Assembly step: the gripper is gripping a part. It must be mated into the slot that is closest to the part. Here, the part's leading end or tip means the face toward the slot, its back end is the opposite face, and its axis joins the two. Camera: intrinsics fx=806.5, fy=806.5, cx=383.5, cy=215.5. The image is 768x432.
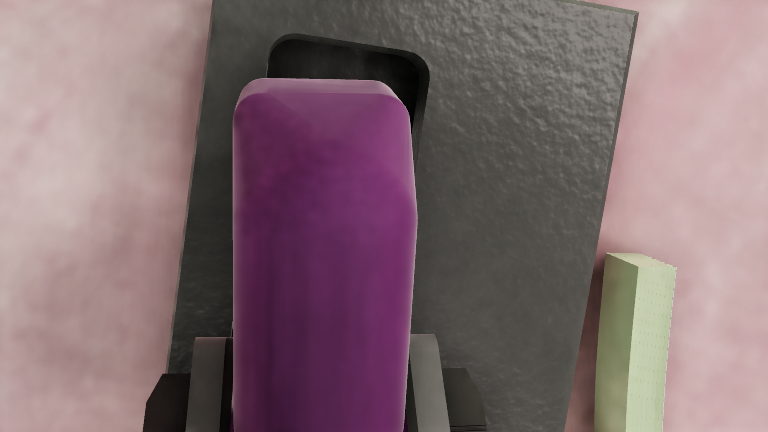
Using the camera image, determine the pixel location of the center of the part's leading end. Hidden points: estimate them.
(315,252)

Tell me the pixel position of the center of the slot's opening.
(328,217)

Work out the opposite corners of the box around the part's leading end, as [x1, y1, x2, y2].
[238, 75, 398, 408]

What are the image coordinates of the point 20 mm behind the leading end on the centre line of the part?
(319,295)

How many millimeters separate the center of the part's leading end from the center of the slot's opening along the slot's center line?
Can't tell exactly from nearly end-on: probably 0 to 17 mm. A side view would help.

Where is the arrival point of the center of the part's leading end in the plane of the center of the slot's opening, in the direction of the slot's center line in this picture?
(313,246)

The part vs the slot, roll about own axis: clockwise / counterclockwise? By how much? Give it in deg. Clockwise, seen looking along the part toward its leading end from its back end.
7 degrees counterclockwise

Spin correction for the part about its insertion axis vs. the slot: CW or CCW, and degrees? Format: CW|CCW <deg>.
CW 7

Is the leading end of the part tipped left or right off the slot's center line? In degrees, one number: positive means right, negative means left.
1

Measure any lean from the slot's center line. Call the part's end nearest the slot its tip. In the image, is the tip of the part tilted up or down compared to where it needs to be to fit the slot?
up

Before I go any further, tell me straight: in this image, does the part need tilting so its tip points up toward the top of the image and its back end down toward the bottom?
No

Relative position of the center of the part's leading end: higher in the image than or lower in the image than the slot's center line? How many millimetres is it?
5.6 mm lower

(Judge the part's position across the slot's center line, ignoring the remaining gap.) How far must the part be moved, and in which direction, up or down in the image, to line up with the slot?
5.6 mm up
